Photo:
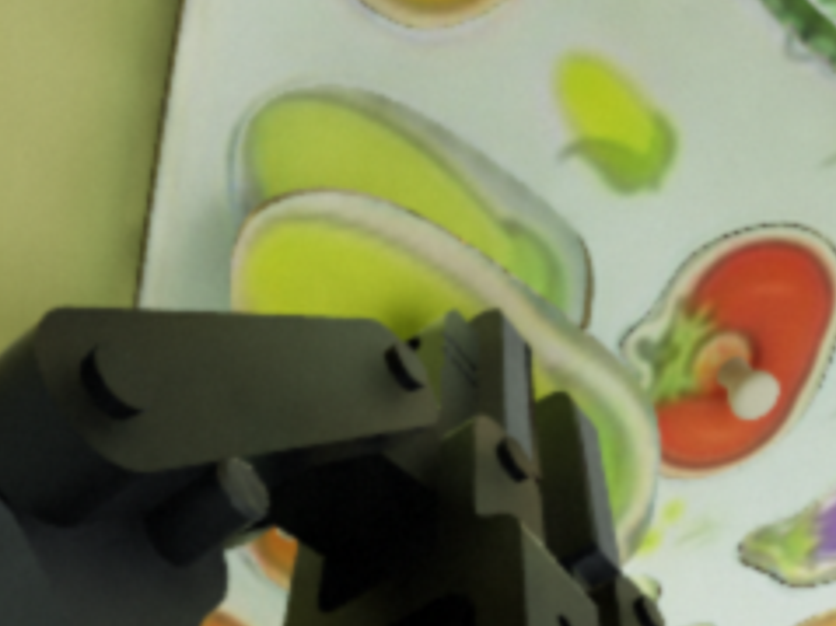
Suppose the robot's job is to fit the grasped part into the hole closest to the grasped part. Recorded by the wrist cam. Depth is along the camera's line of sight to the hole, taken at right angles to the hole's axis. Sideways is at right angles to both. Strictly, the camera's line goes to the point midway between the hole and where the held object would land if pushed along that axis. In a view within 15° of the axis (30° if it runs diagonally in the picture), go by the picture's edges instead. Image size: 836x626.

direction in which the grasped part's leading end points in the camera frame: [-0.19, -0.40, 0.90]
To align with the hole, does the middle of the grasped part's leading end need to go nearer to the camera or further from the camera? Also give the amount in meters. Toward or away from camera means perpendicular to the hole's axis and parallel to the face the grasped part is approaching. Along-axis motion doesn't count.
0.0003 m nearer
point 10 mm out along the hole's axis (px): [437, 299]
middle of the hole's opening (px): [420, 272]
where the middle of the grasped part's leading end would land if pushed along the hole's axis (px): [381, 297]
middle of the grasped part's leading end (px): [445, 410]
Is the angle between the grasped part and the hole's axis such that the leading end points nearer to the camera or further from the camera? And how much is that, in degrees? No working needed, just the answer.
13° further
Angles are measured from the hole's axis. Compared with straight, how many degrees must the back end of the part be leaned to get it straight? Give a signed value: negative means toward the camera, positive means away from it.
+13°
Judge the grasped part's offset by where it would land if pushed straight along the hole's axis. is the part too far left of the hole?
yes
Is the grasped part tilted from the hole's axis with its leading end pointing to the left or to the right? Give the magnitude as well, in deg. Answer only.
1° right
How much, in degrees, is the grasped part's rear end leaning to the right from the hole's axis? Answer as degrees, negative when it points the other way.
-1
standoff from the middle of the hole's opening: 0.0357 m
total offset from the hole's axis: 0.0079 m
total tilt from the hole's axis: 13°
